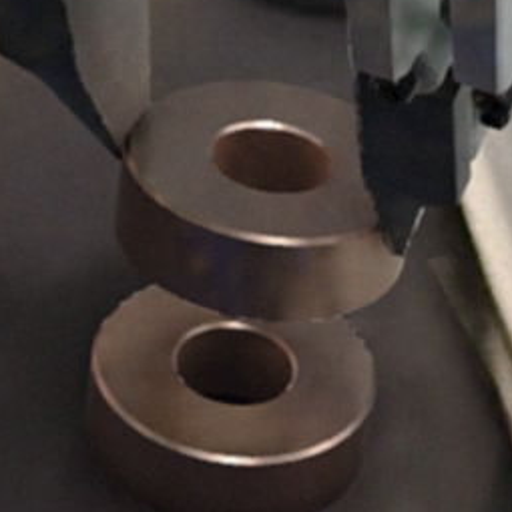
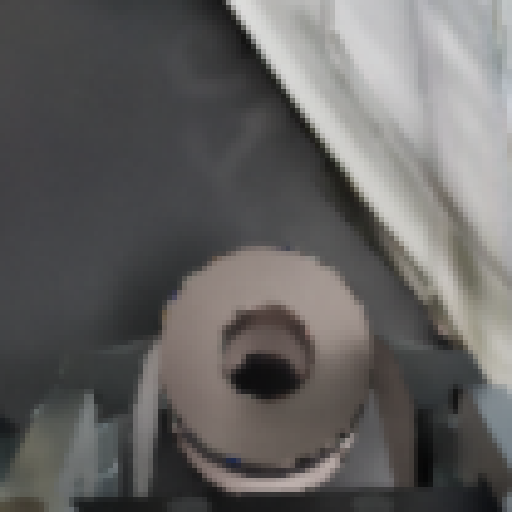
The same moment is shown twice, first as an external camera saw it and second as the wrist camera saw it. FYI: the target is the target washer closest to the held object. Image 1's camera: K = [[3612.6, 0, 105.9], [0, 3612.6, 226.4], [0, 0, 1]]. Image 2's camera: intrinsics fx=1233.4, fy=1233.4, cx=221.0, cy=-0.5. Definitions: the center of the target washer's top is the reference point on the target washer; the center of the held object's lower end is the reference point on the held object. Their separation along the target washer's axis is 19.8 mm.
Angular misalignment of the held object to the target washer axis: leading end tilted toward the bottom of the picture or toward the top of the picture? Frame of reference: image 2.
Down
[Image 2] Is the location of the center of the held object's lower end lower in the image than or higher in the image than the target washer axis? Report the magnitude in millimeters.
Higher, 3 mm
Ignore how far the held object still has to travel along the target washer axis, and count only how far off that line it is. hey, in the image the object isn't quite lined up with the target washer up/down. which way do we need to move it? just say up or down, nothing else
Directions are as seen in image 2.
down
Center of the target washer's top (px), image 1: [235, 362]
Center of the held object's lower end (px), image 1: [258, 240]
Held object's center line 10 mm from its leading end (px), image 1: [268, 178]
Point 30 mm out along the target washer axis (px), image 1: [259, 194]
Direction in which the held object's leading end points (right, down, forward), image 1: [-0.11, 0.82, 0.56]
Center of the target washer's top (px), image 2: [263, 396]
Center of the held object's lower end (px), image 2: [265, 368]
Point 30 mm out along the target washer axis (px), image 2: [268, 378]
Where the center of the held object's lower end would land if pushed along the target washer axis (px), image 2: [262, 380]
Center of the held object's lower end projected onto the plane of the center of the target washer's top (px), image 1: [242, 349]
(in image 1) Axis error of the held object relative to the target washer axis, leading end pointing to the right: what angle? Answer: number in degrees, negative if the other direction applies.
-1
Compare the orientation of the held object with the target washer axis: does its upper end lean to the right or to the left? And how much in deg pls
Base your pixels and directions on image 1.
Right, 1°
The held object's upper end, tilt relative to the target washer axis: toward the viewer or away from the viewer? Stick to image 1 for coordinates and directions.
Away
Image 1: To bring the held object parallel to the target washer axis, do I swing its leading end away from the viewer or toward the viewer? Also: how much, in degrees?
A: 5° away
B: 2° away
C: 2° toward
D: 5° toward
A
